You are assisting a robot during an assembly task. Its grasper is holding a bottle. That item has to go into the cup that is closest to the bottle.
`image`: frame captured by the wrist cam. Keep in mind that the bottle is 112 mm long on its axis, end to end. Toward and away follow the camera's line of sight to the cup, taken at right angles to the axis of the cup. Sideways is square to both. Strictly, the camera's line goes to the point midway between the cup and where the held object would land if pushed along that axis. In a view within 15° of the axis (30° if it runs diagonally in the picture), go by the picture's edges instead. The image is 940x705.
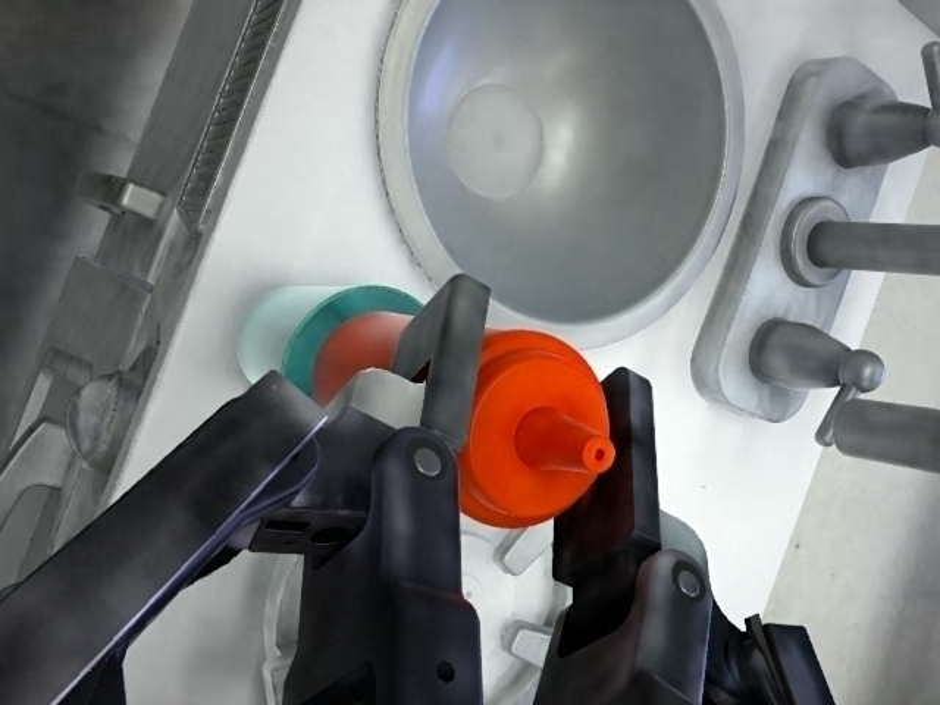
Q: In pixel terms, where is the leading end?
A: (376, 378)
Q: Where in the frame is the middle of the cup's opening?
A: (370, 377)
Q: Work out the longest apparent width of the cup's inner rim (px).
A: 175
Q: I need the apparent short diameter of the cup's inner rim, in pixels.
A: 159
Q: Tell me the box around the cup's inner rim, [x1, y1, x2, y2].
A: [284, 290, 448, 462]
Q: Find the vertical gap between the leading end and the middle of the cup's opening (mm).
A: 3.7
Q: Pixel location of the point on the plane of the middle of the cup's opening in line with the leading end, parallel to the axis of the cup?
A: (371, 375)
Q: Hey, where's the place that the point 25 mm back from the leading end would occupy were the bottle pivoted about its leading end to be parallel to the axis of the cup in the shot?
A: (417, 396)
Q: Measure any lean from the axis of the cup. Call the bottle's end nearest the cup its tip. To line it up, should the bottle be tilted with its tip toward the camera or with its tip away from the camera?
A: Tilt it 7° with its tip toward the camera.
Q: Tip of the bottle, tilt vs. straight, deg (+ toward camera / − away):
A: -7°
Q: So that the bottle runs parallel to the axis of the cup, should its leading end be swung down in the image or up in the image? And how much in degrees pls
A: 1° up
